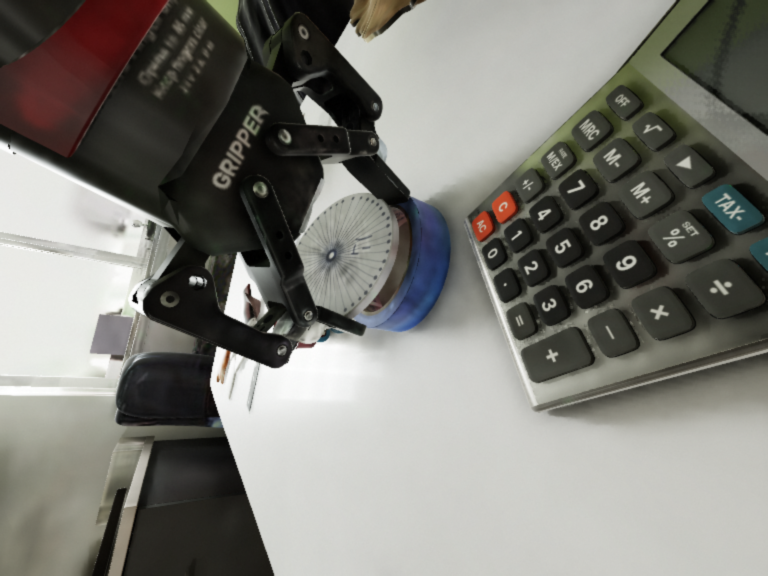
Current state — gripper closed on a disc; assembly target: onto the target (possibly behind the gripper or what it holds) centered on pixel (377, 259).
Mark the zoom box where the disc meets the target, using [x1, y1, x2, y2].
[230, 130, 490, 390]
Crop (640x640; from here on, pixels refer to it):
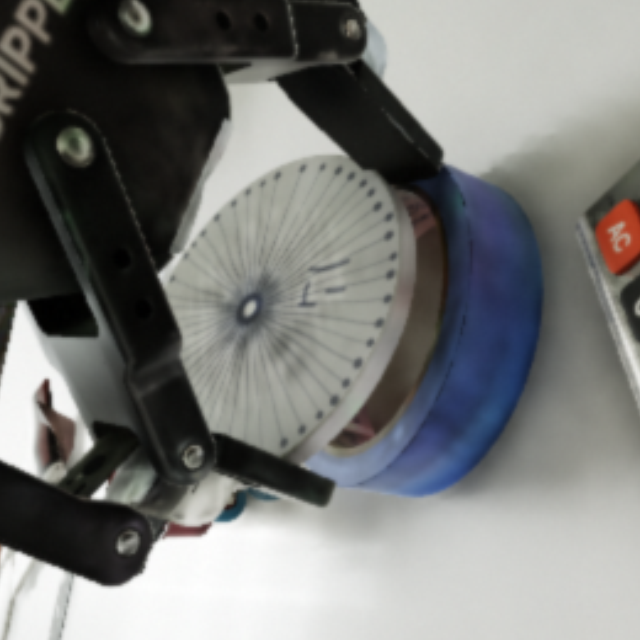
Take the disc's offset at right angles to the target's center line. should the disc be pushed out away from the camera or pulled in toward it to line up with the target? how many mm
pulled in toward the camera, 14.2 mm
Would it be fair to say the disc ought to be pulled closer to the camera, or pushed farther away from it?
pulled
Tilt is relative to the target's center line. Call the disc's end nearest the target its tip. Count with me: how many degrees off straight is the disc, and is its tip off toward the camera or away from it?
14.9 degrees, away from the camera.
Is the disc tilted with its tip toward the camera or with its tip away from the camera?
It's tilted 14.9° with its tip away from the camera.
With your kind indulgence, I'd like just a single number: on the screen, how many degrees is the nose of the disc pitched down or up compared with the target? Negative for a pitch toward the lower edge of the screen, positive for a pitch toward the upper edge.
-14.1°
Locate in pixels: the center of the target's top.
[362, 318]
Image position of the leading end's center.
[272, 320]
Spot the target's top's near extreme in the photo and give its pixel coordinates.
[461, 343]
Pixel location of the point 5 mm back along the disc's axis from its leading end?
[260, 313]
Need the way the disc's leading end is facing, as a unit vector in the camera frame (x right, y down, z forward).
[0.59, 0.37, 0.72]
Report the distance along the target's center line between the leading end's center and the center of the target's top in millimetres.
20.8 mm
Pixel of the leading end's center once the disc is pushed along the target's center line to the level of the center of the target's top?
[333, 337]
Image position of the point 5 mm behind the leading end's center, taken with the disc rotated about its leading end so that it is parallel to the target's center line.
[256, 316]
